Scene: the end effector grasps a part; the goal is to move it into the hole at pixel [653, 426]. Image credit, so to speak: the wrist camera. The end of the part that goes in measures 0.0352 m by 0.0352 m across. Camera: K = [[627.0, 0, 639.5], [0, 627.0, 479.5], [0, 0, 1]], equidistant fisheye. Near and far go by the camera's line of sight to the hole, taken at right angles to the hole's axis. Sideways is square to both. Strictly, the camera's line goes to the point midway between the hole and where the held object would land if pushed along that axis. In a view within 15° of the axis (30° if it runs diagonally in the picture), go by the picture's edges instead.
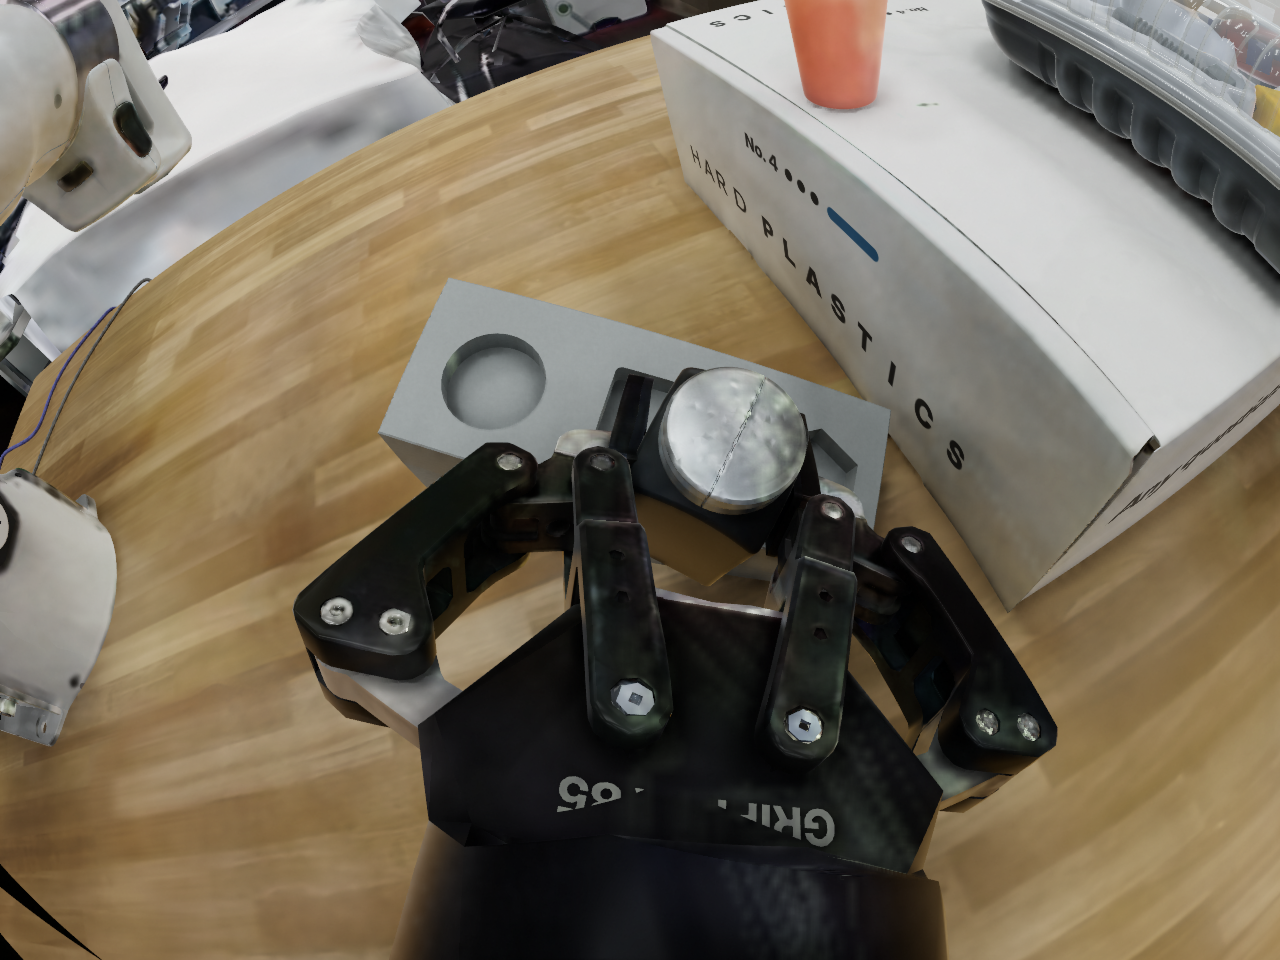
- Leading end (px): [682, 512]
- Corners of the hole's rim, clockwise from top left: [617, 364], [718, 395], [692, 492], [585, 460]
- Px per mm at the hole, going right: 3.0
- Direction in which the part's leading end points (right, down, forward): [-0.09, 0.29, 0.95]
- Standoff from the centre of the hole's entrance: 9.0 mm
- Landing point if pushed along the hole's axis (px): [678, 518]
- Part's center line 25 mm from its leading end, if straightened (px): [697, 491]

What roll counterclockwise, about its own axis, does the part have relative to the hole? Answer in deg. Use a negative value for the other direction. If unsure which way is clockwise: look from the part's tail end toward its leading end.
-11

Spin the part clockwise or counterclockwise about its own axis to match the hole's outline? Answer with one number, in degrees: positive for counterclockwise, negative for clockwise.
11

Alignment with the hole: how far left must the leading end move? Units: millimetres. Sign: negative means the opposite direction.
19.8

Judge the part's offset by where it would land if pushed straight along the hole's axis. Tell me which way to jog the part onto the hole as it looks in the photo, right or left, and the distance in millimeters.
Left, 19.8 millimeters

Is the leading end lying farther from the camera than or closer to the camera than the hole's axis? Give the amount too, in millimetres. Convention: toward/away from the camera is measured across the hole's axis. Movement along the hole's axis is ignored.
24.9 mm closer

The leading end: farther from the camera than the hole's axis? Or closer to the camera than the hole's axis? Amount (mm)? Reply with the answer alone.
24.9 mm closer

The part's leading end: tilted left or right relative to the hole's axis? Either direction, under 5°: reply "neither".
neither

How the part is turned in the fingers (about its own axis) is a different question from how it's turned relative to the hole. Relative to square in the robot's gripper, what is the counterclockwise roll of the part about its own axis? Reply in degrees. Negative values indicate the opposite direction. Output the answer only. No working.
-16
